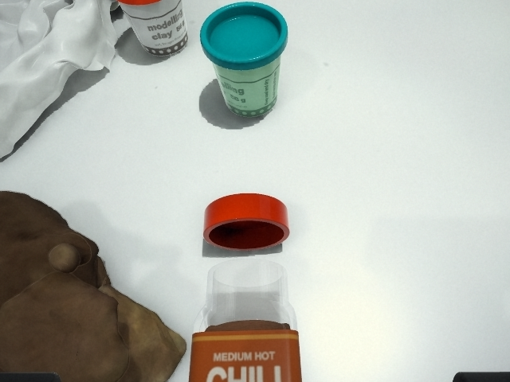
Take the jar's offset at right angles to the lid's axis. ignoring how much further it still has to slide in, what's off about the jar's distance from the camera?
it's too close
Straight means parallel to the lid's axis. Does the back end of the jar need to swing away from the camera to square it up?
Yes
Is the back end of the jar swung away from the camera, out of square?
No
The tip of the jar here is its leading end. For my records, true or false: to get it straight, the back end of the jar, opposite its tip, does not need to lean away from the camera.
False
